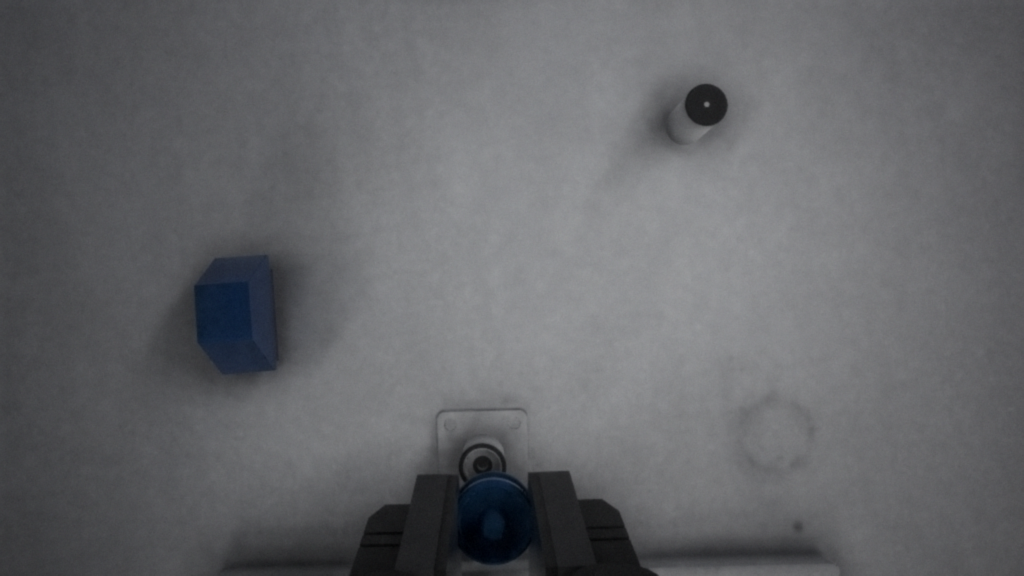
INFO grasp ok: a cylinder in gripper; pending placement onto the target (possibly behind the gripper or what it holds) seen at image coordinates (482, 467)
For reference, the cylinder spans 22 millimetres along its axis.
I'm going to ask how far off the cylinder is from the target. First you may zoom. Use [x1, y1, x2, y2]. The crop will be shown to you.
[360, 336, 600, 576]
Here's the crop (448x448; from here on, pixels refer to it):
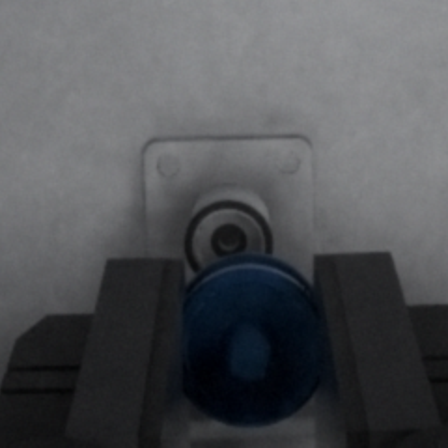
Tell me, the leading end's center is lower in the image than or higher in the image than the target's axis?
lower
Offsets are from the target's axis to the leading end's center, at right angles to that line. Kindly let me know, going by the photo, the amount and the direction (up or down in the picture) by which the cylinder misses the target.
Down, 7.6 mm
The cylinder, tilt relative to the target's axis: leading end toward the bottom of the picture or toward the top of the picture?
down
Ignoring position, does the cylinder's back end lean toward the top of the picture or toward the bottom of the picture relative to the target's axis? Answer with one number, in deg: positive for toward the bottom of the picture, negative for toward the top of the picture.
-4
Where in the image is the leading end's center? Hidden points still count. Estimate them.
(247, 328)
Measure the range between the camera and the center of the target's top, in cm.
16.8 cm
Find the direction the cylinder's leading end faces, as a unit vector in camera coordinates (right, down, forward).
[-0.02, 0.13, 0.99]
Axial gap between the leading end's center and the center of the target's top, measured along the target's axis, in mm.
Hard to tell from nearly end-on: probably 0 to 13 mm. A look from the side would help.
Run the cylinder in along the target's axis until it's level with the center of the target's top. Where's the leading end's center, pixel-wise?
(247, 326)
